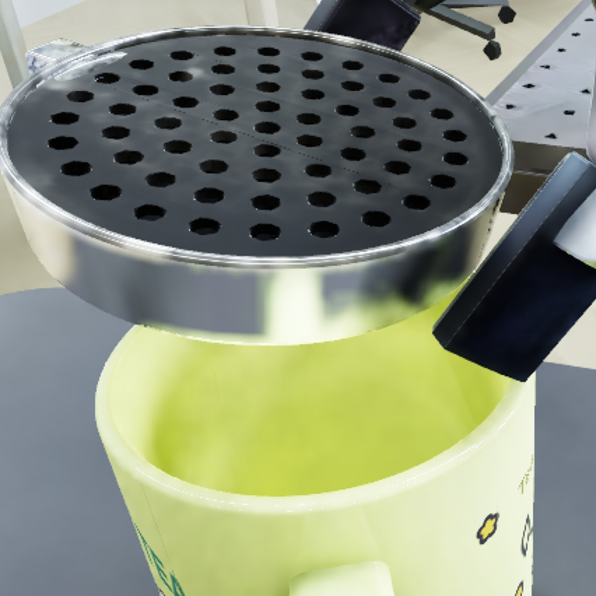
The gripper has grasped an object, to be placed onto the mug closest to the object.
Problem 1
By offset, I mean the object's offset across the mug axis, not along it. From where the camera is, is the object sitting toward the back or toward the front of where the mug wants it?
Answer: back
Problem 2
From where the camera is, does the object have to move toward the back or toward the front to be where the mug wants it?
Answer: front
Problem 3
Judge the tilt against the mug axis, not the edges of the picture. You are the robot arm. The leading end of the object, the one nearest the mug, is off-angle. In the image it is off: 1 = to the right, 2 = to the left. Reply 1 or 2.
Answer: 2
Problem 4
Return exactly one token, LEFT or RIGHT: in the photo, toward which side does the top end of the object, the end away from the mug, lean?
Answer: RIGHT
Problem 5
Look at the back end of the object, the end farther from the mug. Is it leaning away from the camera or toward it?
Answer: Toward it
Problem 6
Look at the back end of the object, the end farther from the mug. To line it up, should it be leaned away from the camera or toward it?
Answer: Away
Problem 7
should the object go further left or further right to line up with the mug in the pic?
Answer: further right
